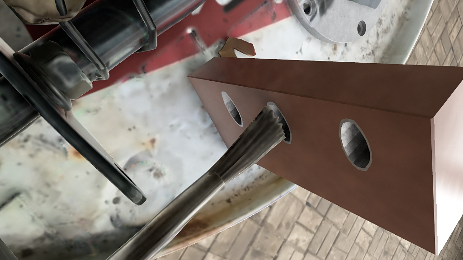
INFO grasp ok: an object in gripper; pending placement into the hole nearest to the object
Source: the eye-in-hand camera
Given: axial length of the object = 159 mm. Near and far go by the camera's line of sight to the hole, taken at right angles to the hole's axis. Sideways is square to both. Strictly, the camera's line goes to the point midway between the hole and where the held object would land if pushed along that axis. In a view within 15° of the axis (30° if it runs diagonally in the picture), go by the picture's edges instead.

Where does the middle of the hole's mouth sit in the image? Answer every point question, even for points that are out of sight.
(279, 123)

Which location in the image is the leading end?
(277, 120)

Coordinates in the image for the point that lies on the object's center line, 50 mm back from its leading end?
(169, 215)

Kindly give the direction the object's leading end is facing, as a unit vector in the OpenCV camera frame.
[0.72, -0.60, 0.34]

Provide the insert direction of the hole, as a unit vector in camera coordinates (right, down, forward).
[0.71, -0.61, 0.35]

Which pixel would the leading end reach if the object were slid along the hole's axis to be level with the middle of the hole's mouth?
(280, 117)

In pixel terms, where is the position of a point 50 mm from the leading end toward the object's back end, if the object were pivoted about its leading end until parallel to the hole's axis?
(171, 217)

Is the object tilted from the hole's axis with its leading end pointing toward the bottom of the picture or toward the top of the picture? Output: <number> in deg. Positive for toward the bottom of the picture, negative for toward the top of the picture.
1

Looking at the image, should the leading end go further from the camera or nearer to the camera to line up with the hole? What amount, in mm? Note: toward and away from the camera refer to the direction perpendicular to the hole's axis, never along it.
further, 3.7 mm

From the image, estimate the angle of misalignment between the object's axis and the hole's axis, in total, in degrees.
1°
